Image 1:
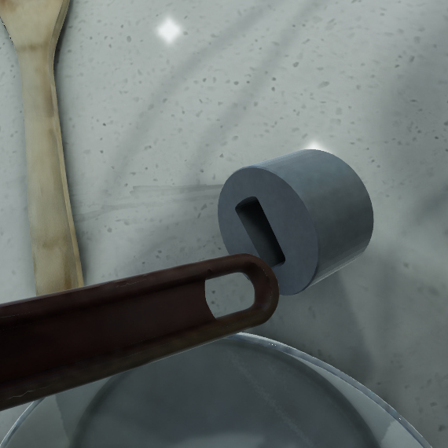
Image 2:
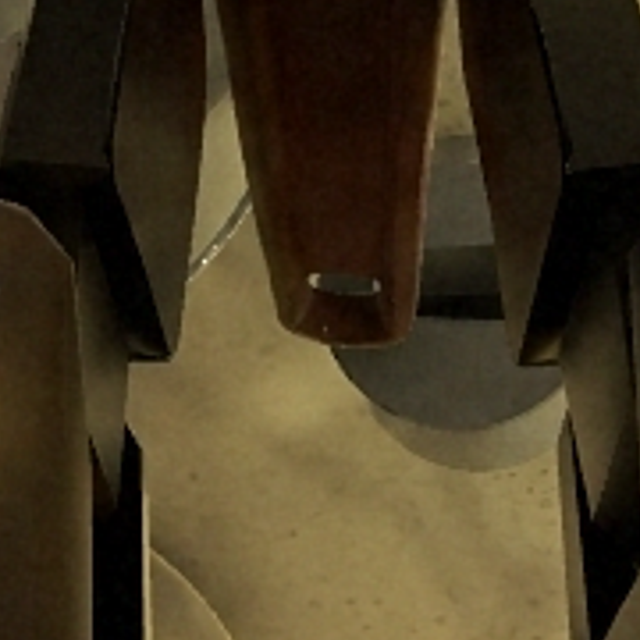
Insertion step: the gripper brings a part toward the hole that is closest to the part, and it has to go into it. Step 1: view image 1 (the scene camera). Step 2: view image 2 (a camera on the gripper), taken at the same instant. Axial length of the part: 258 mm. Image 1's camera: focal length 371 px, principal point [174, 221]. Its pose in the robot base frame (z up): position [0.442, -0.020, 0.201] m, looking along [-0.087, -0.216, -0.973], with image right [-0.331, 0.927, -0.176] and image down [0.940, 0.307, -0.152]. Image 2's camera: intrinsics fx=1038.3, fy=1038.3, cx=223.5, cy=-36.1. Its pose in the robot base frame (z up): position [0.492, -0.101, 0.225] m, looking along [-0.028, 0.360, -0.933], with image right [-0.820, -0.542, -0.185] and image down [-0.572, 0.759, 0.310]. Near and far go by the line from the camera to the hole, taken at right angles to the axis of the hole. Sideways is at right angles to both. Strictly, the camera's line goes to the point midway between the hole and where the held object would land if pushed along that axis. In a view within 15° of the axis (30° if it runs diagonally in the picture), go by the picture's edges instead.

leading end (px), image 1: [272, 281]
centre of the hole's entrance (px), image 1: [260, 232]
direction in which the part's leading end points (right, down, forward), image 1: [0.89, -0.13, 0.44]
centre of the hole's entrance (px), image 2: [451, 284]
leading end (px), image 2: [346, 326]
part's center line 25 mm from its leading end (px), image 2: [344, 265]
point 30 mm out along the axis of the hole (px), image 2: [428, 209]
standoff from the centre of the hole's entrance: 14 mm
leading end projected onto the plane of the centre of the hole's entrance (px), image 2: [362, 355]
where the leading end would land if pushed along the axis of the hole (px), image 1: [305, 264]

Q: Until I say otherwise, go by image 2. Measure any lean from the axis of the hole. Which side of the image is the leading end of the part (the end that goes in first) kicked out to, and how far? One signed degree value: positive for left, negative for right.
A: 10°

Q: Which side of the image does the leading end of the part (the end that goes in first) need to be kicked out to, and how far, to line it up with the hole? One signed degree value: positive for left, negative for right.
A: -10°

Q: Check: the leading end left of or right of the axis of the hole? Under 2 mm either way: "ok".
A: left

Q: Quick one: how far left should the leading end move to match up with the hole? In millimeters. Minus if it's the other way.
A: -18

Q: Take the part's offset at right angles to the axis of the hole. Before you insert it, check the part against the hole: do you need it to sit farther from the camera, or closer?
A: Farther

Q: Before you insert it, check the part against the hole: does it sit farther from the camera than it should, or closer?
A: Closer

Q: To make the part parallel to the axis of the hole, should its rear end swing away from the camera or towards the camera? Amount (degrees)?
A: 4° away

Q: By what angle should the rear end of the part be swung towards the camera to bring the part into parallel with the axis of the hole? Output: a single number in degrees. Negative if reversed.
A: -4

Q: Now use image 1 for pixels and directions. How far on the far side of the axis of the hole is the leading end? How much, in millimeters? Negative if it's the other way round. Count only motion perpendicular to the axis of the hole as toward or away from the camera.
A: -11
